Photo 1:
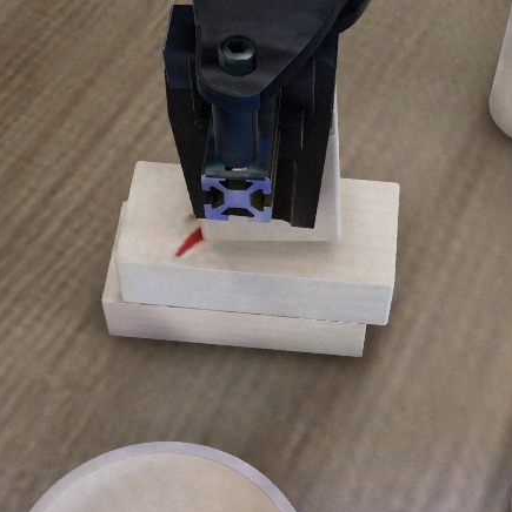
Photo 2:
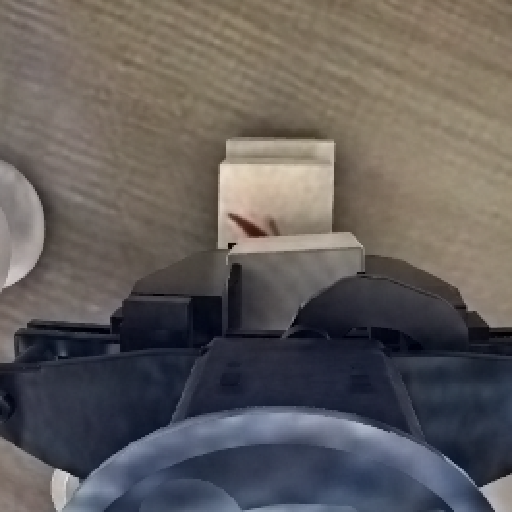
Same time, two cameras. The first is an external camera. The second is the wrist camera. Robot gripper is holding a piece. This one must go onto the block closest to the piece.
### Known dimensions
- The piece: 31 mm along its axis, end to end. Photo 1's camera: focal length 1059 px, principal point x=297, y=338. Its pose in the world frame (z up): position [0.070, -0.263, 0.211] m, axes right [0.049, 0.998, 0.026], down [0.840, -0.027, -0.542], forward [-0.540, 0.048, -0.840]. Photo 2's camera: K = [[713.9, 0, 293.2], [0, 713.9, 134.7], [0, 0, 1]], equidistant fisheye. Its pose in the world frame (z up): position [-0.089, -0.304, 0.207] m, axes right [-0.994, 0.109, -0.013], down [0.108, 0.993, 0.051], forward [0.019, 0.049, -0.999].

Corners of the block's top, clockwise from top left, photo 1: x=136, y=158, x=400, y=181, x=395, y=286, x=111, y=260
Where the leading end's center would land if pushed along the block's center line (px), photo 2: x=294, y=288
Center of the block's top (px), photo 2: x=273, y=280

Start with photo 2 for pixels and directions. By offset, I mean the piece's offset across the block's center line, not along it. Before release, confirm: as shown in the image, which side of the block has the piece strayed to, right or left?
Right

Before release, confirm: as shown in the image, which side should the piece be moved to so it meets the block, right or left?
Left

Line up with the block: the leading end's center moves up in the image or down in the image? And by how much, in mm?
Up, 2.3 mm
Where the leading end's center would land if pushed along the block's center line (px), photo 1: x=272, y=201

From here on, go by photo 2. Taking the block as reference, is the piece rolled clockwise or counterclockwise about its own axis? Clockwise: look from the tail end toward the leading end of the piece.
Counterclockwise

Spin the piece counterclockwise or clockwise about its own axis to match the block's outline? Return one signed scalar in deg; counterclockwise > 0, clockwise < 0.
-2.9
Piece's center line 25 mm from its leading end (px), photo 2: x=293, y=313

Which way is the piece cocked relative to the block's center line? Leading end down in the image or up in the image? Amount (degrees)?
Down, 5.0°
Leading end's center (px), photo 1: x=272, y=191
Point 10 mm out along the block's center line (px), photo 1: x=260, y=189

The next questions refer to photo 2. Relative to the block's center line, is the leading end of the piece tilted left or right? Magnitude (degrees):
Left, 0.1°
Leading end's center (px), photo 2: x=294, y=292
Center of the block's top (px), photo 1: x=260, y=219
